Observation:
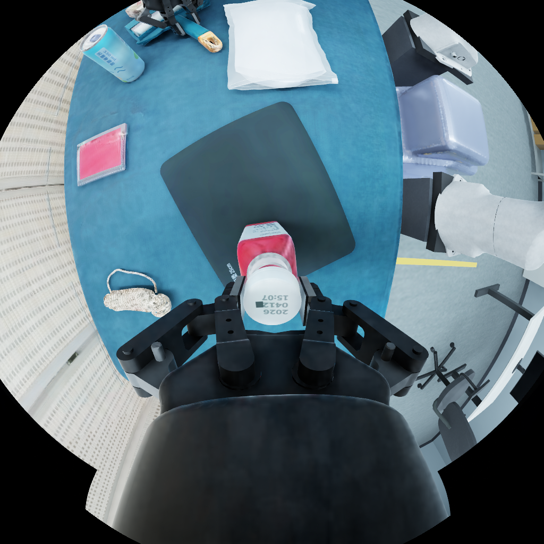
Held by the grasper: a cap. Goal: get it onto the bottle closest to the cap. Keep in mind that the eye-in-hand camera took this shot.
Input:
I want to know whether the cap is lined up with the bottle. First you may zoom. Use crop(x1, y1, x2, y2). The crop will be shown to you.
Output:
crop(230, 240, 330, 340)
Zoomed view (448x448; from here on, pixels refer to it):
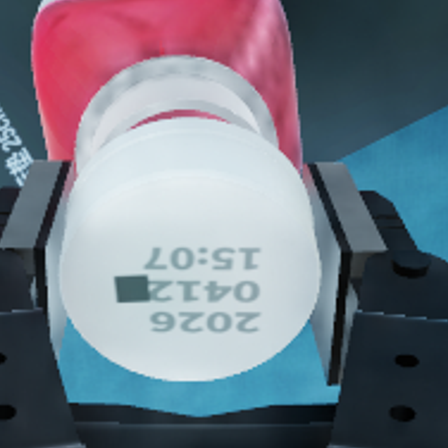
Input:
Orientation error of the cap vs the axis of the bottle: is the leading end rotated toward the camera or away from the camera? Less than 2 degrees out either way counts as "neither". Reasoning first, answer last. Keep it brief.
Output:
Leading end at (188, 226)
10 mm back along its center line: (189, 262)
If it were straight, that would be at (192, 253)
The difference has a component of 7.9 px away from the camera
At about 5.74 px/mm, that's 7.9 / 5.74 = 1.4 mm
Its back end leans asin(1.4 / 10) = 8° that way, so its leading end points toward the camera
So: toward
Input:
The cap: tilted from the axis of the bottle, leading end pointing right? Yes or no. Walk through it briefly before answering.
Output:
Leading end at (188, 226)
10 mm back along its center line: (189, 262)
If it were straight, that would be at (192, 253)
The difference has a component of 4.8 px left
At about 6.48 px/mm, that's 4.8 / 6.48 = 0.7 mm
Its back end leans asin(0.7 / 10) = 4° that way, so its leading end points right
So: yes
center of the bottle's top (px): (182, 188)
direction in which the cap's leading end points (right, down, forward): [-0.01, -0.48, 0.88]
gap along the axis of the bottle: 17.0 mm
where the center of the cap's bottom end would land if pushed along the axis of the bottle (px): (182, 186)
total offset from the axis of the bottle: 0.4 mm
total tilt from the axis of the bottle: 9 degrees
